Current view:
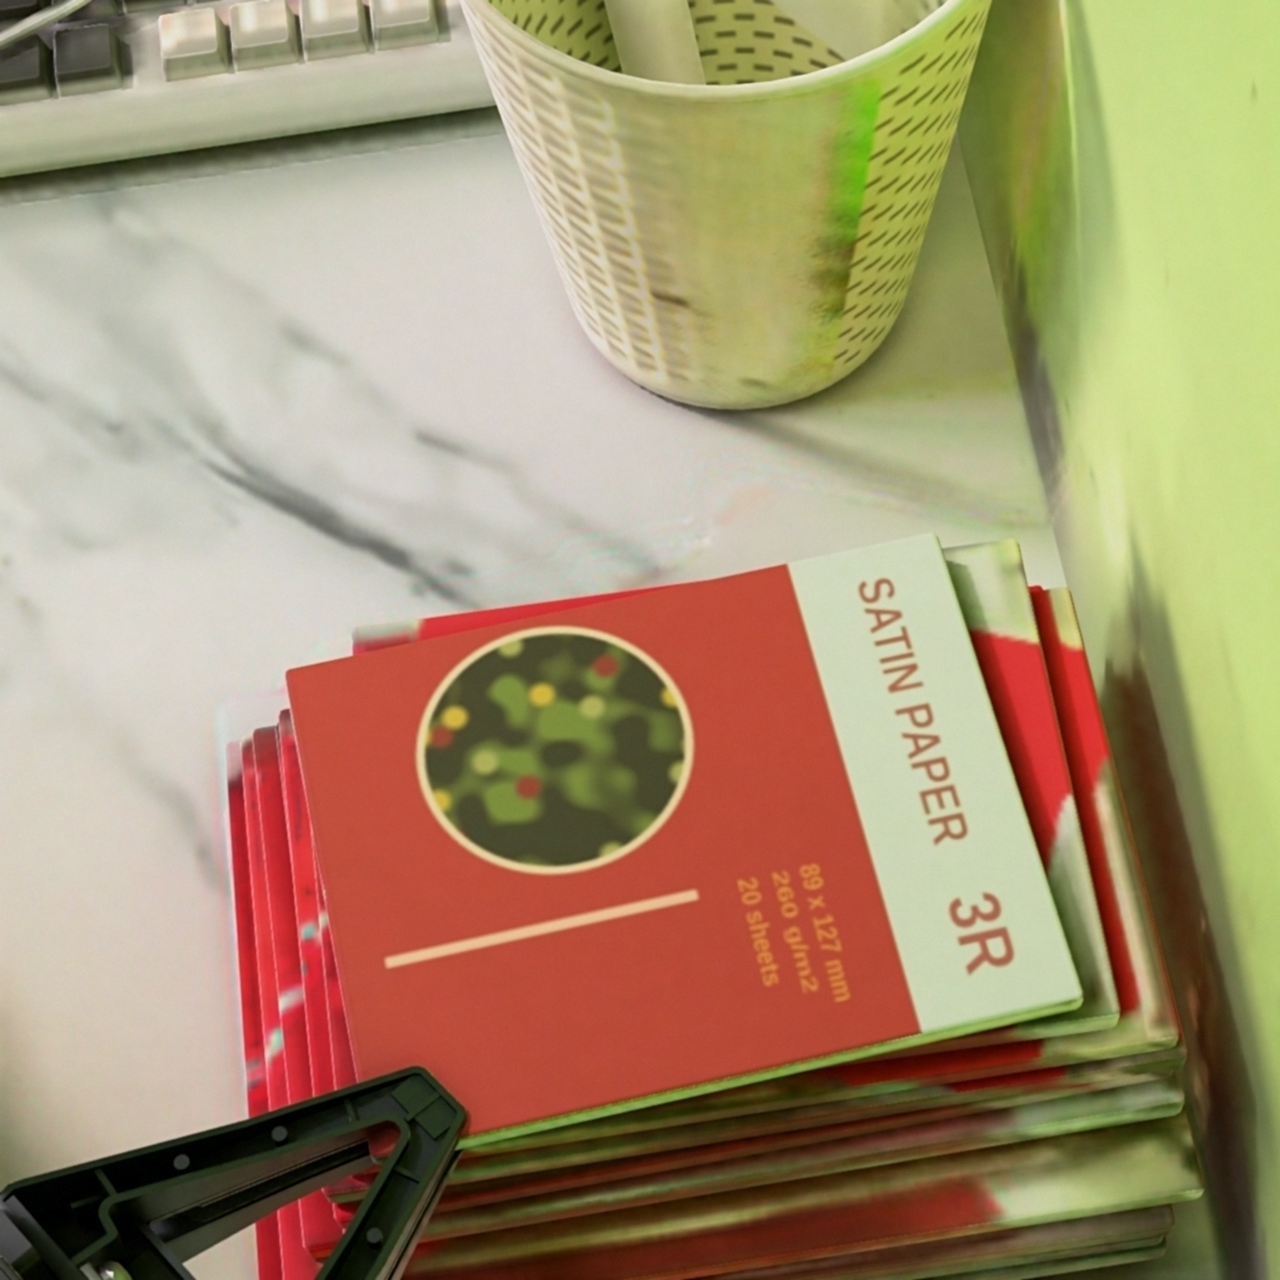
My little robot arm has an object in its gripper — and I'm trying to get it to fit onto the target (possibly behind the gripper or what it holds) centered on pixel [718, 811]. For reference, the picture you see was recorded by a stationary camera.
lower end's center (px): (670, 840)
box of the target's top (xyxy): [348, 533, 1124, 1116]
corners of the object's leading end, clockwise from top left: (287, 683), (934, 545), (1082, 1010), (375, 1170)
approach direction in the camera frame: [0.05, 0.45, 0.89]
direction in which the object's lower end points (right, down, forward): [0.03, 0.46, 0.89]
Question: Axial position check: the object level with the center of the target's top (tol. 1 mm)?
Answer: no
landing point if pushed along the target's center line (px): (671, 850)
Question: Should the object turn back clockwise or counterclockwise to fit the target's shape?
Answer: clockwise
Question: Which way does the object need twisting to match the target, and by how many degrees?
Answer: Clockwise, 6°
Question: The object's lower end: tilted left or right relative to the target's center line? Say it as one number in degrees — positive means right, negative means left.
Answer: -1
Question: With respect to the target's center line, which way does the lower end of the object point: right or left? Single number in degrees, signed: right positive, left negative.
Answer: -1
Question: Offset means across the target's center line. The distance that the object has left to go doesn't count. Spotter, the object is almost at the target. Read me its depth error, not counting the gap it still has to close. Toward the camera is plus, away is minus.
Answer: +7.6 mm
